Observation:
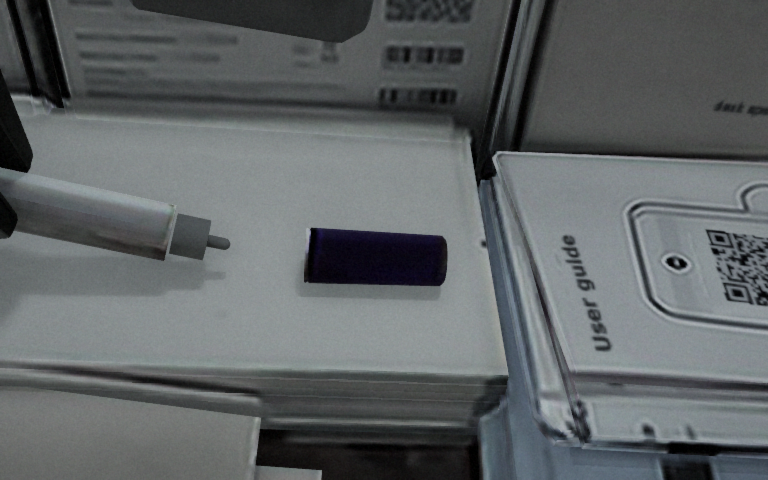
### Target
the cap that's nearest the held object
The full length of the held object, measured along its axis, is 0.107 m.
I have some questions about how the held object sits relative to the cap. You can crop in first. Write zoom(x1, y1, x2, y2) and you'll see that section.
zoom(0, 70, 340, 410)
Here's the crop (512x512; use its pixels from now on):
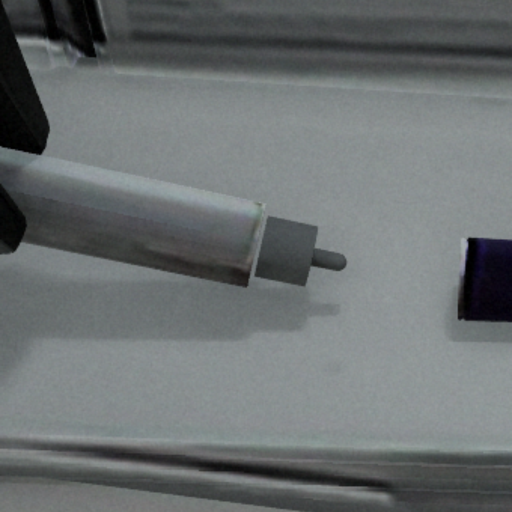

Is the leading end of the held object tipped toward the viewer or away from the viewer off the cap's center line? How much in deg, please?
Away, 11°

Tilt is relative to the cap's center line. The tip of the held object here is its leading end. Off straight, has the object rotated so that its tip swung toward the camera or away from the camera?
Away from the camera

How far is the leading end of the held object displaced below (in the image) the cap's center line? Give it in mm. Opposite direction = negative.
-1

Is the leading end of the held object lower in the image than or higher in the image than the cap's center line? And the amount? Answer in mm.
Higher, 1 mm
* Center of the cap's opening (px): (460, 278)
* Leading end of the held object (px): (346, 263)
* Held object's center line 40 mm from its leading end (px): (66, 205)
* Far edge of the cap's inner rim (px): (461, 278)
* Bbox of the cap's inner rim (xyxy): [458, 244, 462, 312]
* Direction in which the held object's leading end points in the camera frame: [0.94, 0.21, 0.26]
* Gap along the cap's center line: 17 mm
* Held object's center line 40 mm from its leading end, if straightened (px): (75, 251)
